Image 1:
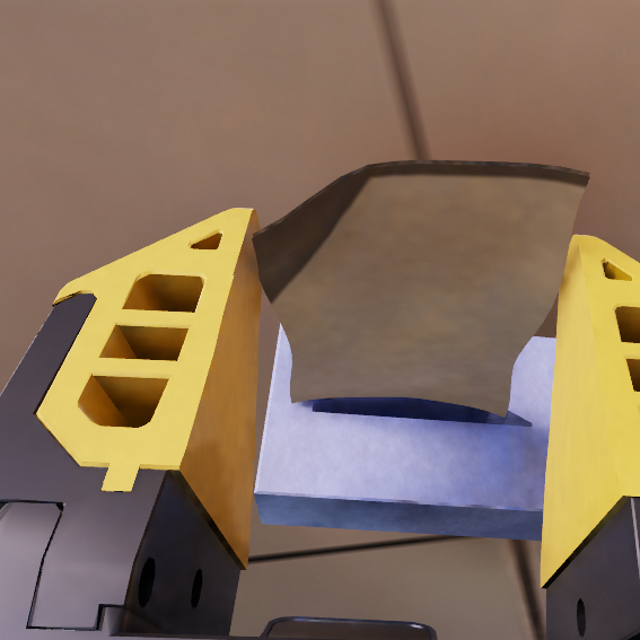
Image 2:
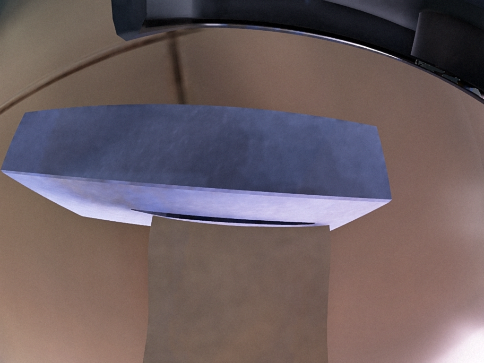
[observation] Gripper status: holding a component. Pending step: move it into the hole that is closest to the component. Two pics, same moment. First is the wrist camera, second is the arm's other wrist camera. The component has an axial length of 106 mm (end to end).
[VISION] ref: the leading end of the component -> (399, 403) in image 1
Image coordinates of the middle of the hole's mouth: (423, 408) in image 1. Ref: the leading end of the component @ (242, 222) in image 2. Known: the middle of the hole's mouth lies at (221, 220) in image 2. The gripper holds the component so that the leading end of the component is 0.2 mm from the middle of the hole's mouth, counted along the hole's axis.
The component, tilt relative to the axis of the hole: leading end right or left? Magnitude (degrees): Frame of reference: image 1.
left, 1°

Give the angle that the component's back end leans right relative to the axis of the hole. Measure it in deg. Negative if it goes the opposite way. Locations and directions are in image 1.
+1

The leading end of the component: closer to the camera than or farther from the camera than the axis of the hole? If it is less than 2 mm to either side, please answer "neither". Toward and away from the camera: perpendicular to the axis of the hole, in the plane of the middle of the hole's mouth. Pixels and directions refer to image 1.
neither

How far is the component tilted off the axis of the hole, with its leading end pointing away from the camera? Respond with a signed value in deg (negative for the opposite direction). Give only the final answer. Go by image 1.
+8

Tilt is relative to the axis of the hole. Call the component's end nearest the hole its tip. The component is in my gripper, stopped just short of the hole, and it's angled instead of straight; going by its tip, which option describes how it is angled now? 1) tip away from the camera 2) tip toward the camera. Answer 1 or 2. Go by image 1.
1

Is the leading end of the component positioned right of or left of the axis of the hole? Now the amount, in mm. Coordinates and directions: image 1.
left, 6.6 mm

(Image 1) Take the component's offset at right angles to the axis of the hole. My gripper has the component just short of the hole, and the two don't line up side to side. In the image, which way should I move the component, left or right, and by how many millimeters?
Right, 6.6 mm

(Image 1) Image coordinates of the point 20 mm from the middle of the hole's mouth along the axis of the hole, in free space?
(429, 369)

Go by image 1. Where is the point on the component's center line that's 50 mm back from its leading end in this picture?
(411, 321)

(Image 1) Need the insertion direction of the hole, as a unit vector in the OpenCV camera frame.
[-0.09, 0.52, 0.85]

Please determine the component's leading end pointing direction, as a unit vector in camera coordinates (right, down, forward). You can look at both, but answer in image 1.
[-0.09, 0.39, 0.92]

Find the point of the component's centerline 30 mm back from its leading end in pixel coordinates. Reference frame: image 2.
(236, 320)

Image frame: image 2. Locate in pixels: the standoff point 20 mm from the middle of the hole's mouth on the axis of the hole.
(216, 284)

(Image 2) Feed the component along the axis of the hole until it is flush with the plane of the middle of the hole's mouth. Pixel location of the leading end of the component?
(242, 222)

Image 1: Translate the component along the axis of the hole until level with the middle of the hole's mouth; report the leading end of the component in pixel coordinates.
(399, 403)

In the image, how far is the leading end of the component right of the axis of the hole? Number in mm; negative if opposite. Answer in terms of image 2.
+6.5

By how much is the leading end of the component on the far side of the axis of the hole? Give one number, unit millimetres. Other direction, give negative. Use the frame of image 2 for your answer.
+0.9

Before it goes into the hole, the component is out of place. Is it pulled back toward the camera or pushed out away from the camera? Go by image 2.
Pushed out
